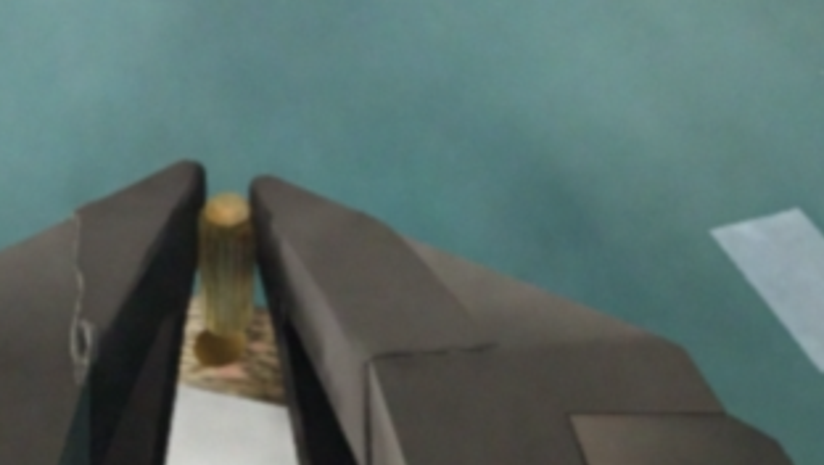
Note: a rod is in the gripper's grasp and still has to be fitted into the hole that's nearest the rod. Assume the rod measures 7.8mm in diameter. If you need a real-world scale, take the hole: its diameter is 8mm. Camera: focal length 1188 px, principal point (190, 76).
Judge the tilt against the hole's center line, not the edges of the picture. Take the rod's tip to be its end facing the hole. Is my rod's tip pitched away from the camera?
Yes.
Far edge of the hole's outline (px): (211, 325)
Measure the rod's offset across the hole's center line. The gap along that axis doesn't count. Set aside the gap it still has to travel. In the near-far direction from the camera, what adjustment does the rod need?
Move it nearer the camera.
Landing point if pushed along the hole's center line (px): (231, 333)
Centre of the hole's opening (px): (219, 345)
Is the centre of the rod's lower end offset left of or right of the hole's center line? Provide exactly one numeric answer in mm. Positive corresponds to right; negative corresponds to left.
2.3
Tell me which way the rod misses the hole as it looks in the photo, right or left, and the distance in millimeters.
Right, 2.3 millimeters
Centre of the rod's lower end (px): (226, 320)
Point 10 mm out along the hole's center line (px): (201, 304)
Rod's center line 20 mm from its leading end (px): (227, 231)
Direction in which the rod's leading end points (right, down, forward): [0.01, 0.74, 0.67]
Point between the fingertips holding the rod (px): (227, 197)
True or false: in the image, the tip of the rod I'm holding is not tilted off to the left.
False
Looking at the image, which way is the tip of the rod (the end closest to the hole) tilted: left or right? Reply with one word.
left
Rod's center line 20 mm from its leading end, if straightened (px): (189, 233)
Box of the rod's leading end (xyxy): [201, 301, 250, 341]
